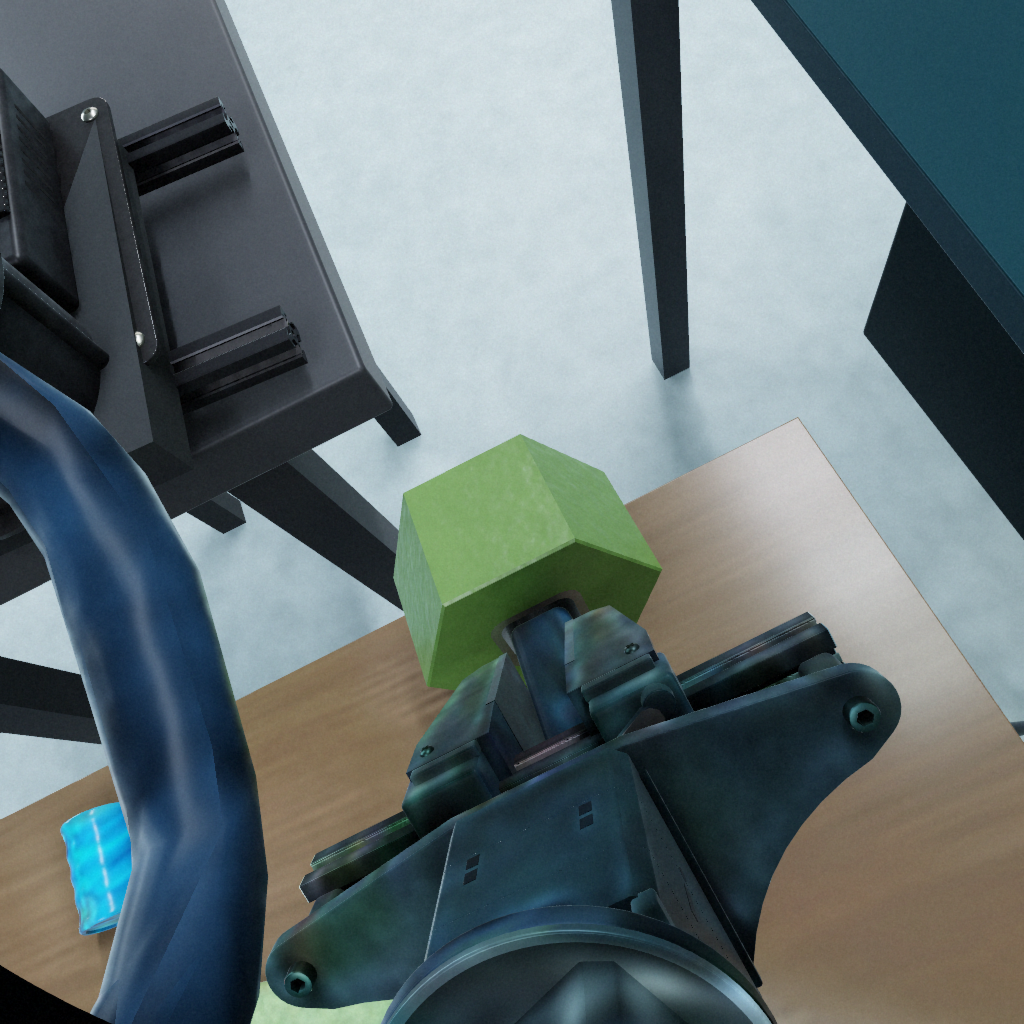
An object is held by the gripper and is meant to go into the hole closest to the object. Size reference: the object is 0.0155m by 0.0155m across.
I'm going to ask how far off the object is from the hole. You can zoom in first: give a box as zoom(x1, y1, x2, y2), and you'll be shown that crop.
zoom(430, 550, 680, 800)
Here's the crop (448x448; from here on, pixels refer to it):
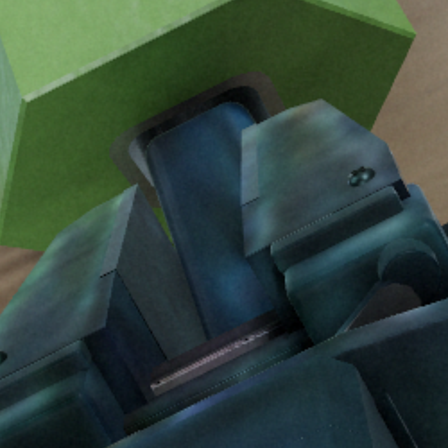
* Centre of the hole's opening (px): (205, 142)
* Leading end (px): (205, 140)
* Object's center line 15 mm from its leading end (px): (238, 228)
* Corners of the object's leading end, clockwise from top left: (137, 137), (234, 88), (271, 143), (178, 189)
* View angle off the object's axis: 53°
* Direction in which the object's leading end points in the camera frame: [-0.26, -0.65, 0.71]
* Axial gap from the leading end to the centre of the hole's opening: 3.2 mm
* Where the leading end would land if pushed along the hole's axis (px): (197, 122)

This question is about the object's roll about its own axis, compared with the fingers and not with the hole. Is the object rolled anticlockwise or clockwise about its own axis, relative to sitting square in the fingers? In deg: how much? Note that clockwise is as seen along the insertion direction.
Clockwise, 1°

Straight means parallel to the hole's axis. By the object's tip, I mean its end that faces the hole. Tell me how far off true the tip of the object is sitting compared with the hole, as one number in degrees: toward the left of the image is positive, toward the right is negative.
-3°

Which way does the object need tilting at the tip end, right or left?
Left

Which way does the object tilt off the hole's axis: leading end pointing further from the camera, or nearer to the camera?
Further

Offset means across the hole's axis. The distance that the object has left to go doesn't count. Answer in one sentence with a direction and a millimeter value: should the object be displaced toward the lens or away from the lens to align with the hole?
It should be displaced 5.9 mm away from the lens.

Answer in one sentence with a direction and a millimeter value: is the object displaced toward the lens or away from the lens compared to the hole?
It is displaced 5.9 mm toward the lens.

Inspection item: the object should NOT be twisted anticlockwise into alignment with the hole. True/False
True

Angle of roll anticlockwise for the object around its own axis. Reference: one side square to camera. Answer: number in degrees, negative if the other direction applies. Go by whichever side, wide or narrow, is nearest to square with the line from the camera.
+10
